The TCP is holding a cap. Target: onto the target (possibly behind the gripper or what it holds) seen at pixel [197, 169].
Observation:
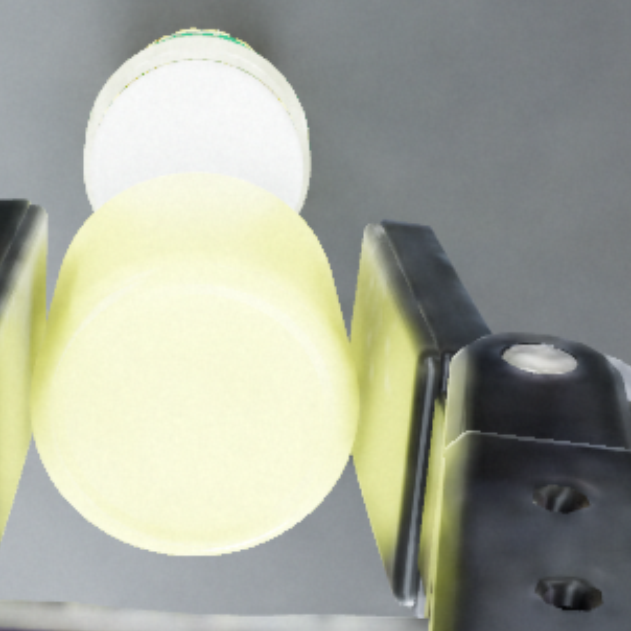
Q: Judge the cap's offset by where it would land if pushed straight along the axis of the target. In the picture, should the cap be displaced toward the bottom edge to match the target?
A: No
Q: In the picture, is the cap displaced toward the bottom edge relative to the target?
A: Yes
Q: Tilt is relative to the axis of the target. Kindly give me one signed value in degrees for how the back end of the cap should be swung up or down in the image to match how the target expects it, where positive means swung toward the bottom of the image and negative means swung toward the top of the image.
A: -8°
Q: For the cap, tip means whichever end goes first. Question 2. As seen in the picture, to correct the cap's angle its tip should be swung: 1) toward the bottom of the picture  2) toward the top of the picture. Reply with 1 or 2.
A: 1
